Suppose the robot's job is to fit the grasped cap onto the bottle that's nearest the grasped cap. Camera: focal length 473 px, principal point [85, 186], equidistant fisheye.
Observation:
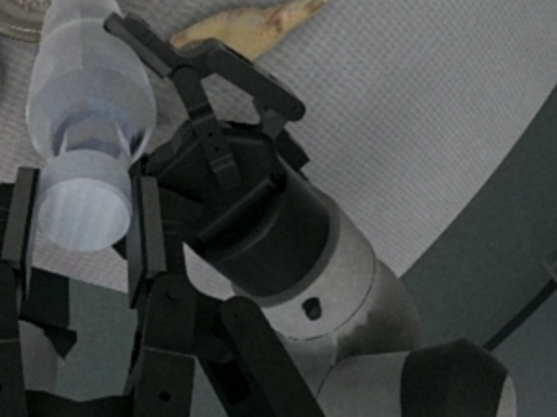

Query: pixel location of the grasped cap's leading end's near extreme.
[81, 149]

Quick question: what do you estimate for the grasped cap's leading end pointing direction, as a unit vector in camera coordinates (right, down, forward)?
[0.03, -0.63, 0.77]

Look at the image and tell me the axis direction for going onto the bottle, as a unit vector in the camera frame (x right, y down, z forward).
[-0.03, -0.60, 0.80]

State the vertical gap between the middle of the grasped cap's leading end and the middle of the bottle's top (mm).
9.6 mm

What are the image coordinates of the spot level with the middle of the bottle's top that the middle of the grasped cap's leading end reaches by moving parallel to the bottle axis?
[84, 170]

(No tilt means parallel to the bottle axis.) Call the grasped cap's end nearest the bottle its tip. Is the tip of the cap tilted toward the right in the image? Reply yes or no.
yes

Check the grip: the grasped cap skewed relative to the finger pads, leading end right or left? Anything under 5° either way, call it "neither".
neither

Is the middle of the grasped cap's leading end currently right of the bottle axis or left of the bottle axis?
Left

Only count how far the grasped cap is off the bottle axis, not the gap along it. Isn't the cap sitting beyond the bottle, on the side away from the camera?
Yes

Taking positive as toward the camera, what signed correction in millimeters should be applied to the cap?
+1.7 mm

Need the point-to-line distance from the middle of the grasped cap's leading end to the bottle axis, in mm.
4.6 mm
